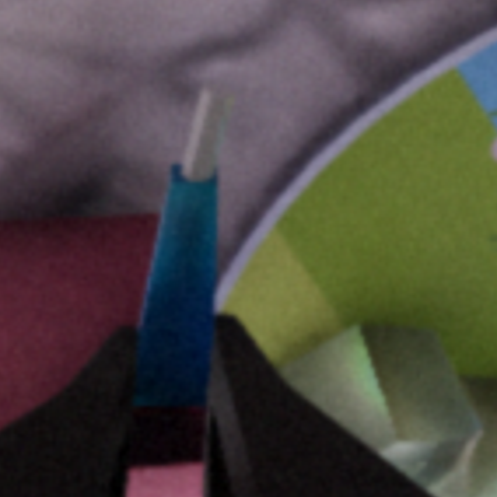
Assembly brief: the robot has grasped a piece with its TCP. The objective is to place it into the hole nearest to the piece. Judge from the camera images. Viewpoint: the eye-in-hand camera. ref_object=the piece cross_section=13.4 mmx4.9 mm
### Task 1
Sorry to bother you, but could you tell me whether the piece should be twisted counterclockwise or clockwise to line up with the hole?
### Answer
Counterclockwise

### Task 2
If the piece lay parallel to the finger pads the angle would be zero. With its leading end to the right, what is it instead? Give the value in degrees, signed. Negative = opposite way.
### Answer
-2

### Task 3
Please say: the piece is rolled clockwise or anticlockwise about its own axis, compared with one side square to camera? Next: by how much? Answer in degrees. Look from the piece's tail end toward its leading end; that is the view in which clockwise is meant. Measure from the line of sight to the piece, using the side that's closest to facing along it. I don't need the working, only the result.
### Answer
3 degrees anticlockwise

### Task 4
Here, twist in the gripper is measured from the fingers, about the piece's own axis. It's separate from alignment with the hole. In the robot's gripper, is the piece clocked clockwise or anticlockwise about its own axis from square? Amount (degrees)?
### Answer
1 degree anticlockwise

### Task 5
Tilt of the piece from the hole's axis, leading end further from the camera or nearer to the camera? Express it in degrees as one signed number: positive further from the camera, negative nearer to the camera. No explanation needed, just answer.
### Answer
-13

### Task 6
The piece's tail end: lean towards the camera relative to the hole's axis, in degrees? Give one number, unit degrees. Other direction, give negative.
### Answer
-13
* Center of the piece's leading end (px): (168, 400)
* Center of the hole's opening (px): (150, 399)
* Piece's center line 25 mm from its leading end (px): (186, 264)
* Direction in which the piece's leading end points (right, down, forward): [-0.12, 0.77, 0.63]

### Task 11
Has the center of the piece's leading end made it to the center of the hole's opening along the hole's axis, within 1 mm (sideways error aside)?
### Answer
Yes
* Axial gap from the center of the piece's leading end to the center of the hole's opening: 0.8 mm
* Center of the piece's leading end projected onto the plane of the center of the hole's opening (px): (168, 403)
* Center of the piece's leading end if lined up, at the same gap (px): (151, 396)
